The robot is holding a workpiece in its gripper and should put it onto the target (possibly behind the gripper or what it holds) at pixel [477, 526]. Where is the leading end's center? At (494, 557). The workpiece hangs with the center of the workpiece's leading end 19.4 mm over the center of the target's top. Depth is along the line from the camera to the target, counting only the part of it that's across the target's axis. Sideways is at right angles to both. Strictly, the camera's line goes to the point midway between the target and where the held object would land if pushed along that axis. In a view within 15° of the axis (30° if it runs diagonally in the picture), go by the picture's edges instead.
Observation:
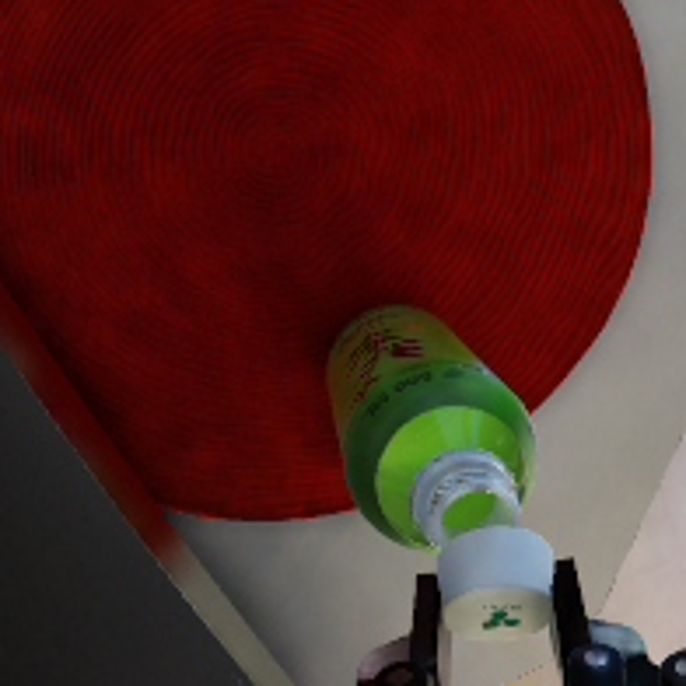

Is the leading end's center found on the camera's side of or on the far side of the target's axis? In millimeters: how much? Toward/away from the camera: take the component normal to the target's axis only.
0.6 mm to the far side
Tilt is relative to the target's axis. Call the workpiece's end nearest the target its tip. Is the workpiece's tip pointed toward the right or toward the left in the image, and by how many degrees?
Toward the right, 19°
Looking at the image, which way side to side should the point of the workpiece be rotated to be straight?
Left
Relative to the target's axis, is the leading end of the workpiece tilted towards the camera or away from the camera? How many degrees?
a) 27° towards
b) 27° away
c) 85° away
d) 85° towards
a
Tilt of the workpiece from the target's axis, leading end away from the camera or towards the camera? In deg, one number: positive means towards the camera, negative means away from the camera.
+27
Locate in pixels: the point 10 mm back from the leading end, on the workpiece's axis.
(497, 590)
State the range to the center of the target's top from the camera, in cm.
23.1 cm
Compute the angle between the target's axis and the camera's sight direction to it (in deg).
26
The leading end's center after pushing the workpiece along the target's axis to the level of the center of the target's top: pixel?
(479, 527)
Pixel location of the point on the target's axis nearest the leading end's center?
(492, 556)
